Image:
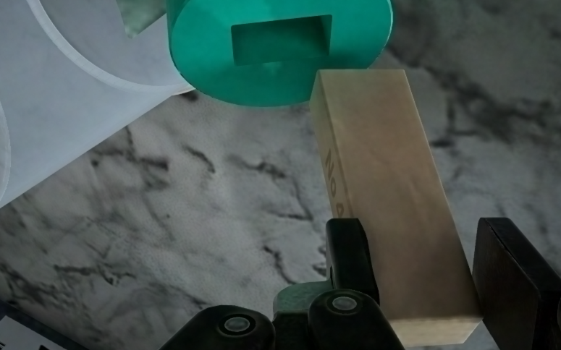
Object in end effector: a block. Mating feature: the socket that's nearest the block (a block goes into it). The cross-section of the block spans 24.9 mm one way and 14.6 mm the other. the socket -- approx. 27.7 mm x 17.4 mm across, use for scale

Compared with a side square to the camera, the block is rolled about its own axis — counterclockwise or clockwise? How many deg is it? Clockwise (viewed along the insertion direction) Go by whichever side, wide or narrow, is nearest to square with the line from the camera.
23° clockwise

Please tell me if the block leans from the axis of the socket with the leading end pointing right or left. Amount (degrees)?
1° left

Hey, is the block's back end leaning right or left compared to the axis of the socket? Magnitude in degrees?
1° right

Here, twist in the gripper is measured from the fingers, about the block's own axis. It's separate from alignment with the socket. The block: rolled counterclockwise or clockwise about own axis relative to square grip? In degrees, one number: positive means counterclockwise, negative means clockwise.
-7

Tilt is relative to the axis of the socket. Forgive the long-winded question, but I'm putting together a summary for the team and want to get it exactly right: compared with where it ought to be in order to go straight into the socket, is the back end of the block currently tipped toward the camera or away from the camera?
Toward

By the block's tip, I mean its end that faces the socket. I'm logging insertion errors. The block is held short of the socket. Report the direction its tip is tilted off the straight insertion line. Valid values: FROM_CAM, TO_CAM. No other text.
FROM_CAM

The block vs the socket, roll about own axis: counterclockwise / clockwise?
Clockwise

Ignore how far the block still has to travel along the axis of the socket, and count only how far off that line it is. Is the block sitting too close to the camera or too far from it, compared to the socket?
Too far

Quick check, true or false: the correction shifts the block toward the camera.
True
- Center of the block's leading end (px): (355,86)
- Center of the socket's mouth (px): (281,41)
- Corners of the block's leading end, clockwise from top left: (317,67), (404,67), (391,103), (308,104)
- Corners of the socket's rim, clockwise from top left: (230,25), (332,14), (328,55), (234,66)
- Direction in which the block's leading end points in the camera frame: [-0.12, -0.80, 0.59]
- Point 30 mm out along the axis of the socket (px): (297,129)
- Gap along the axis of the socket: 12 mm
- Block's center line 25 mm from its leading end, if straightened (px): (372,160)
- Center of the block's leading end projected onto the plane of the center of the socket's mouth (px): (347,52)
